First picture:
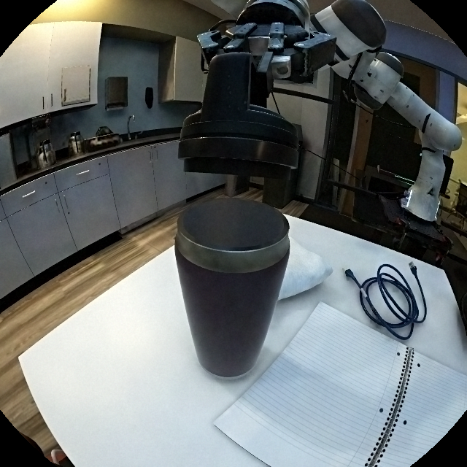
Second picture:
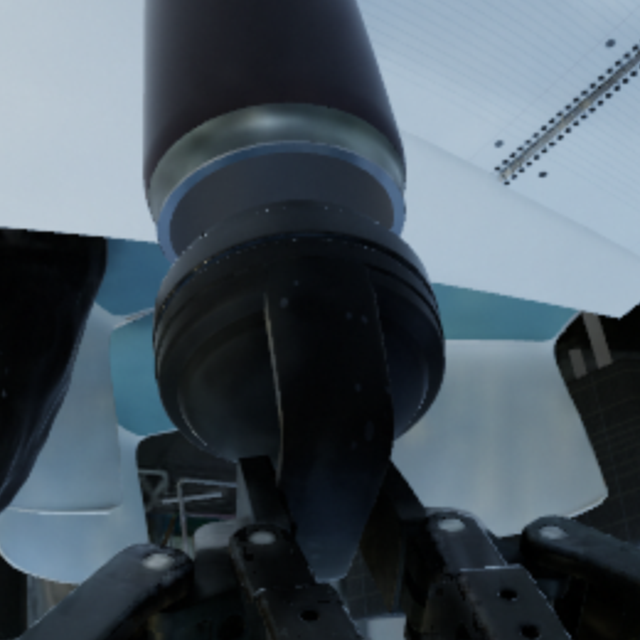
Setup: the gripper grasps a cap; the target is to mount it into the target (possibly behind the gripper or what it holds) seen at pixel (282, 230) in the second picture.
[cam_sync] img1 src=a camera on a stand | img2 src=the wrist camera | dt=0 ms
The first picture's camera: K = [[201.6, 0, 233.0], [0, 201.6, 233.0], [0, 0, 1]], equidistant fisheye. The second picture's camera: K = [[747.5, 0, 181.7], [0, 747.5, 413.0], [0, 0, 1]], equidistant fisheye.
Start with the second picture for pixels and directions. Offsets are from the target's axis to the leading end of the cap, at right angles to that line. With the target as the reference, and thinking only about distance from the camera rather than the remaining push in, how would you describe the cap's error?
Closer to the camera than the target
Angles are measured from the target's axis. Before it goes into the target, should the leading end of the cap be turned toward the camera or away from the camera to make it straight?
toward
